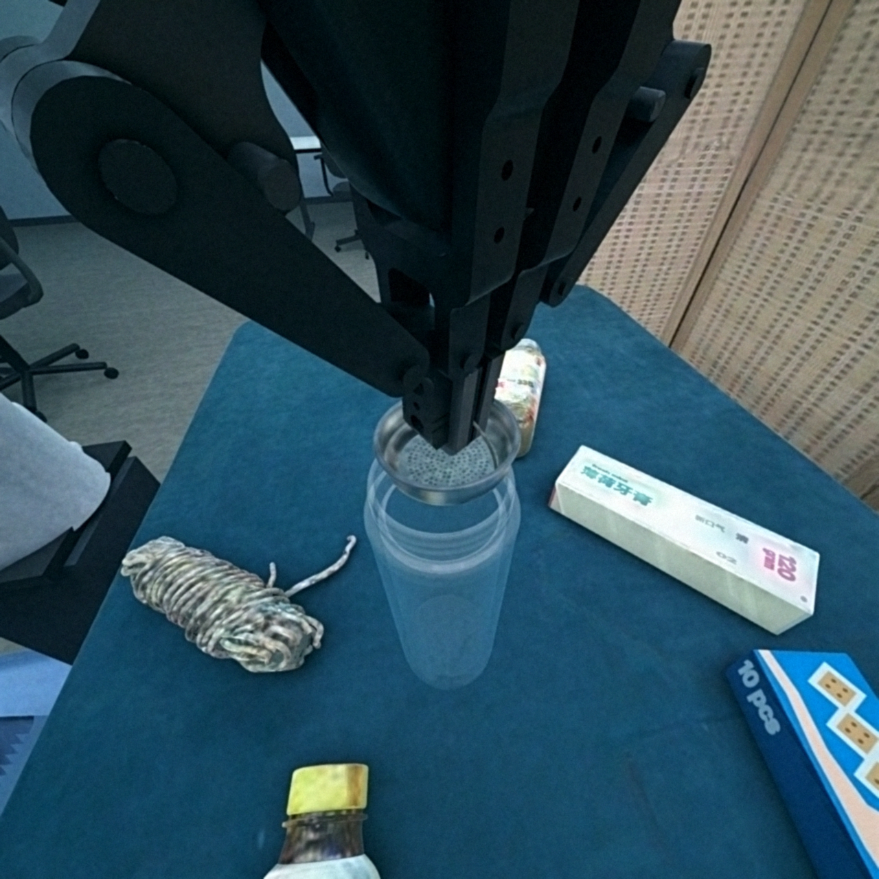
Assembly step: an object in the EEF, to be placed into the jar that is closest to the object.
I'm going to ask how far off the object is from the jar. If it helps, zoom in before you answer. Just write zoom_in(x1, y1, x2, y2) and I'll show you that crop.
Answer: zoom_in(350, 370, 590, 610)
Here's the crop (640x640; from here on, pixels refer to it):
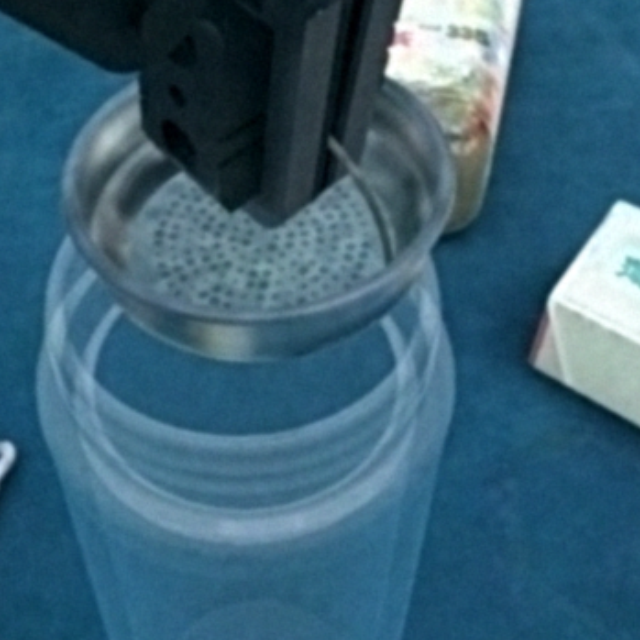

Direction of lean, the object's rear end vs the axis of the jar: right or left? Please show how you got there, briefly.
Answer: Bottom at [261, 240]
10 mm back along its center line: [257, 190]
If it were straight, that would be at [260, 190]
The difference has a component of 2.7 px left
At about 7.41 px/mm, that's 2.7 / 7.41 = 0.4 mm
Its rear end leans asin(0.4 / 10) = 2° that way, so its bottom points right
Answer: left
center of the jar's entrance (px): [241, 276]
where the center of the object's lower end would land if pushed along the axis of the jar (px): [261, 278]
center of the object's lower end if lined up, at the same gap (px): [239, 238]
